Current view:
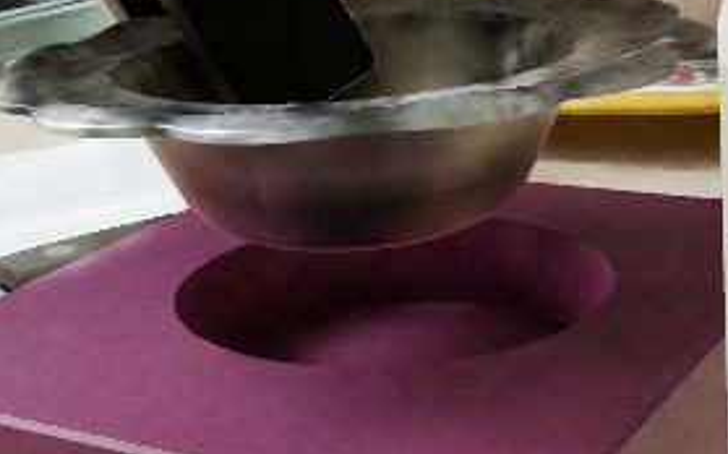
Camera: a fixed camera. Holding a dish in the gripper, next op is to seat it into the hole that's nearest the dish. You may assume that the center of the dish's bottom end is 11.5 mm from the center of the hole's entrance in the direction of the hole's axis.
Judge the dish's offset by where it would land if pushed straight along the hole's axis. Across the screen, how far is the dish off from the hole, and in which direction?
3.8 mm to the left

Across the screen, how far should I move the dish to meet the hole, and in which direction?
3.8 mm to the right

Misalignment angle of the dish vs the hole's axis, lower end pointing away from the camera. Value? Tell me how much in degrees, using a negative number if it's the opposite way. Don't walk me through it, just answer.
-1

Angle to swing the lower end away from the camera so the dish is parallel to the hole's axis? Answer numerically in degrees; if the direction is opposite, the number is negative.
1

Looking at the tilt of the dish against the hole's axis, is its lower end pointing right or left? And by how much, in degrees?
0°

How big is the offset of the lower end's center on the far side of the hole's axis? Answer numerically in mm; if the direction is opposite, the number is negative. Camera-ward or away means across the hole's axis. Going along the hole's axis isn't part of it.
-4.0

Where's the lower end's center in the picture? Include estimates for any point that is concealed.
[359, 212]

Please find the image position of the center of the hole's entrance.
[392, 281]

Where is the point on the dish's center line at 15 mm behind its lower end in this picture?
[350, 105]

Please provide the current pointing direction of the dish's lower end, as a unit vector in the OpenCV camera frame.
[0.08, 0.96, 0.25]

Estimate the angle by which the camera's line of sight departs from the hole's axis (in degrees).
70

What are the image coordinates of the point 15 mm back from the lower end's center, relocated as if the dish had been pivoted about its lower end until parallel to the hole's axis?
[351, 105]

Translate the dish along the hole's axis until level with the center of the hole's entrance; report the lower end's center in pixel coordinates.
[365, 292]

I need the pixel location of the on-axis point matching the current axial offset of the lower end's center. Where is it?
[386, 202]
